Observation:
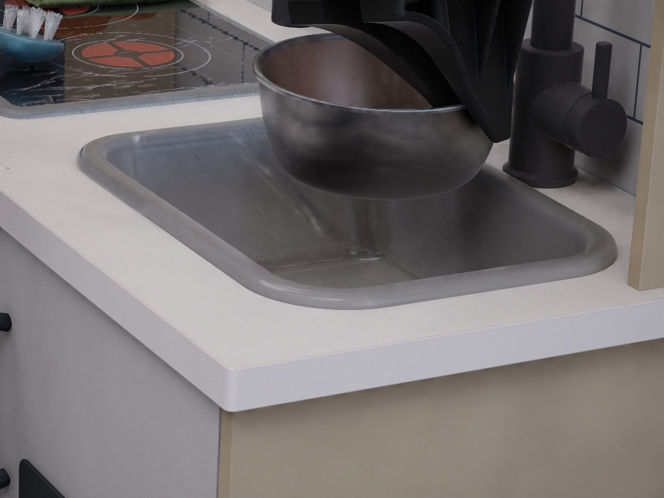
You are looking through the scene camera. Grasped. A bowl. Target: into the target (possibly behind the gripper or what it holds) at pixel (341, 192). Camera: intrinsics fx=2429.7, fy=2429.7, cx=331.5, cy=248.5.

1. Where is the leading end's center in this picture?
(378, 170)
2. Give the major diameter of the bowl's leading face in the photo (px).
186 px
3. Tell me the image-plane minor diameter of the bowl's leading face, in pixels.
62 px
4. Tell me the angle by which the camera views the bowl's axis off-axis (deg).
71°
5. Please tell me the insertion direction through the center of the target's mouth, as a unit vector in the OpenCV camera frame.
[-0.05, 0.94, 0.34]
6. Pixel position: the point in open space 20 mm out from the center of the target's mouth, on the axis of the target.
(343, 150)
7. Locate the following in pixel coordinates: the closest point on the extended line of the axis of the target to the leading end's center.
(342, 176)
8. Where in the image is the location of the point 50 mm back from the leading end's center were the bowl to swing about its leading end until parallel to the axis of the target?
(384, 66)
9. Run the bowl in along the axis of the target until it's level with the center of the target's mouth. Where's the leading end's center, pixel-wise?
(377, 185)
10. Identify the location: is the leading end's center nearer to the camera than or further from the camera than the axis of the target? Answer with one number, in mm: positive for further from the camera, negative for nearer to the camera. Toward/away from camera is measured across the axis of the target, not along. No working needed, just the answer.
12
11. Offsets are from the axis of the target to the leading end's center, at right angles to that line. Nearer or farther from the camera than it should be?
farther
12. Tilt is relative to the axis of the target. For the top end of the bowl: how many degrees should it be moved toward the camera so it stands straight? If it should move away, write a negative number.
-2°
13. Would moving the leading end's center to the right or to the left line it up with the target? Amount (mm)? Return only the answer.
left, 16 mm
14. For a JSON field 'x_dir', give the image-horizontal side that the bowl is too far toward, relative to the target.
right
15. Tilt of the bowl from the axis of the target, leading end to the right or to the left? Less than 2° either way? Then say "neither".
neither
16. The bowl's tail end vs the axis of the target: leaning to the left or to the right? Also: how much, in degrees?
left, 1°
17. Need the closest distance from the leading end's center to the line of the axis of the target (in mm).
21 mm
